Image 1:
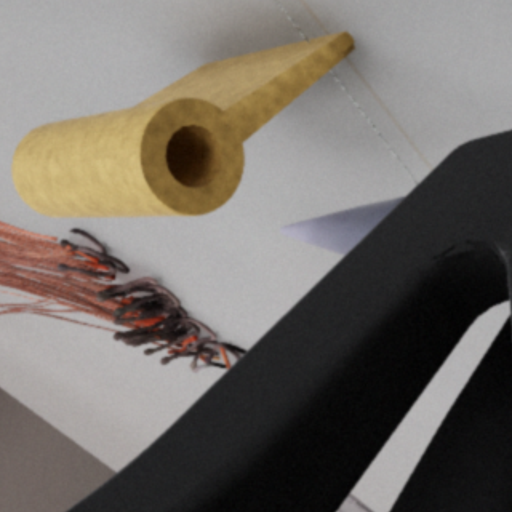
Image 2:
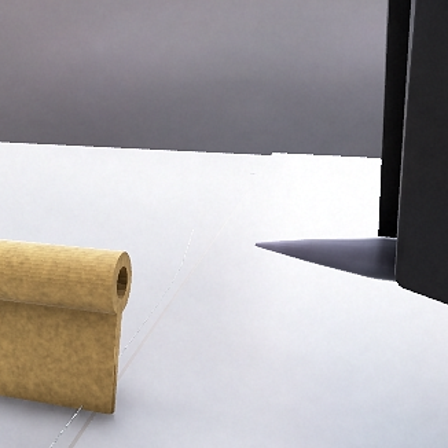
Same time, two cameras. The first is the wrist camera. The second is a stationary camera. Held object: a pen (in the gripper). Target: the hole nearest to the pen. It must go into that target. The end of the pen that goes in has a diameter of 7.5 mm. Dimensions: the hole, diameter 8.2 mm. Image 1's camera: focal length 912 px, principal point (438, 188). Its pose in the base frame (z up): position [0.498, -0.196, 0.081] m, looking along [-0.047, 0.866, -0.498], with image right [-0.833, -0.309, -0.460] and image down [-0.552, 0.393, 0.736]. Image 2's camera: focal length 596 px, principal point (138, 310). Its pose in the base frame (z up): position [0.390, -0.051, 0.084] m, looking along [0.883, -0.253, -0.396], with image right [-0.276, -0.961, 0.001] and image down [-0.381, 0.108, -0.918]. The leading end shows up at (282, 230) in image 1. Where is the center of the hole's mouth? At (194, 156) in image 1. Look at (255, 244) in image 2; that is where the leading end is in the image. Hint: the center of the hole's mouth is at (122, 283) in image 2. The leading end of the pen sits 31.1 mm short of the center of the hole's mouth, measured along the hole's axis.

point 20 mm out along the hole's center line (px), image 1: (285, 147)
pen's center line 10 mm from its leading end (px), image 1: (350, 232)
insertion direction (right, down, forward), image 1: [-0.71, 0.03, 0.70]
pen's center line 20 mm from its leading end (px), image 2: (349, 255)
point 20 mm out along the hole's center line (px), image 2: (203, 292)
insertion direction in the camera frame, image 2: [-0.96, -0.12, 0.27]
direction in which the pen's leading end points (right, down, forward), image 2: [-0.94, -0.15, 0.30]
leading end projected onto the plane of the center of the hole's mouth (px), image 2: (121, 232)
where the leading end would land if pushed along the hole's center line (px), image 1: (134, 229)

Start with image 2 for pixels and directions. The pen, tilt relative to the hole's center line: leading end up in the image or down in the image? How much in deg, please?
up, 2 degrees

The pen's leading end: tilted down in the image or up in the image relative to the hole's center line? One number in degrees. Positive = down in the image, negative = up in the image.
-2

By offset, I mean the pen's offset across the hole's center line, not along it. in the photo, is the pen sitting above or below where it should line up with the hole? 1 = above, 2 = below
1

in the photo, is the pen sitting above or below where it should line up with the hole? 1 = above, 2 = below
1

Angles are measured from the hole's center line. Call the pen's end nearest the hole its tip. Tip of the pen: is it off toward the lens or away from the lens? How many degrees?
Away from the lens, 2°

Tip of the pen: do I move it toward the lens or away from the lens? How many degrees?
Toward the lens, 2°

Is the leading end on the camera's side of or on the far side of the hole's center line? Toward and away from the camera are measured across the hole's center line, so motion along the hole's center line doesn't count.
camera's side

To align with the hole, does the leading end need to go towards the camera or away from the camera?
away

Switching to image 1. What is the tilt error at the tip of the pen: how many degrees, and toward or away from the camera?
3° toward the camera

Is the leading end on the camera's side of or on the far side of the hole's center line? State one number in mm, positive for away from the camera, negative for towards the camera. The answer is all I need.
-9.0

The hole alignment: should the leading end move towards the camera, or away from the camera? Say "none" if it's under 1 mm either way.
away
